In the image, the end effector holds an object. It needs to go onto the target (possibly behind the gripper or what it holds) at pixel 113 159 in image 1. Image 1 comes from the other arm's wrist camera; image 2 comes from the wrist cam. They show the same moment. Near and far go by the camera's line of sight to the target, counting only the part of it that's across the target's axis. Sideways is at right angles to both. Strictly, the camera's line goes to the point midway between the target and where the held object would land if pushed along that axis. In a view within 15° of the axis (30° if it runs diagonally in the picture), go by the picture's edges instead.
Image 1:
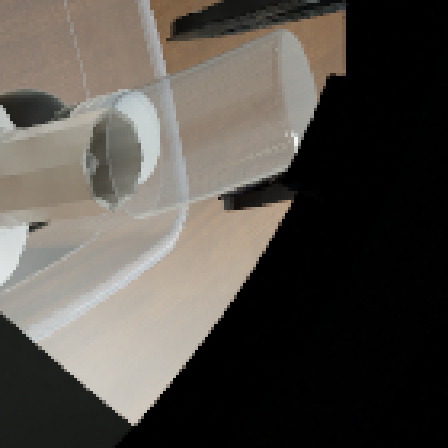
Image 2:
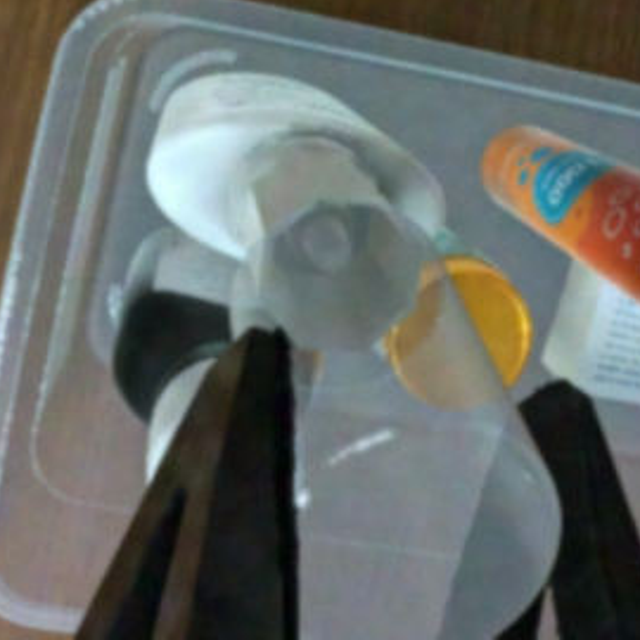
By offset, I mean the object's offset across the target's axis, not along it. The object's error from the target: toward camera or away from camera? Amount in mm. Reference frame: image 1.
Away from camera, 2.4 mm.

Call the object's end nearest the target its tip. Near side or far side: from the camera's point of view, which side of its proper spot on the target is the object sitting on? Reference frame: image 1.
Far side

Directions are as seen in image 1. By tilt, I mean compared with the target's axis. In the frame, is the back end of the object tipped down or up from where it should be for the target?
up

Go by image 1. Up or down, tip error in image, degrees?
Down 5.2°

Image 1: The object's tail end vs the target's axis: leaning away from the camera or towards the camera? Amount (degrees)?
10.7 degrees away

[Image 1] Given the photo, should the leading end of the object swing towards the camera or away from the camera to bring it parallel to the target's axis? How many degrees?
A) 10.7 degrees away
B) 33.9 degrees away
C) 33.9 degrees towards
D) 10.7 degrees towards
A
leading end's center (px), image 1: [136, 155]
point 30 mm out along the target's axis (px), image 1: [206, 137]
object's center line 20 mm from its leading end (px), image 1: [203, 131]
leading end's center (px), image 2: [339, 299]
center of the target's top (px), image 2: [341, 272]
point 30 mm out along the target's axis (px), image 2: [382, 352]
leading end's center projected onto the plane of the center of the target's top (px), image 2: [333, 286]
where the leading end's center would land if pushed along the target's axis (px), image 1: [119, 158]

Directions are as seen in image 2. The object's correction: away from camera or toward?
Toward the camera.

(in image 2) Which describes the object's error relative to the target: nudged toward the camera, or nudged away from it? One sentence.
It's nudged away from the camera.
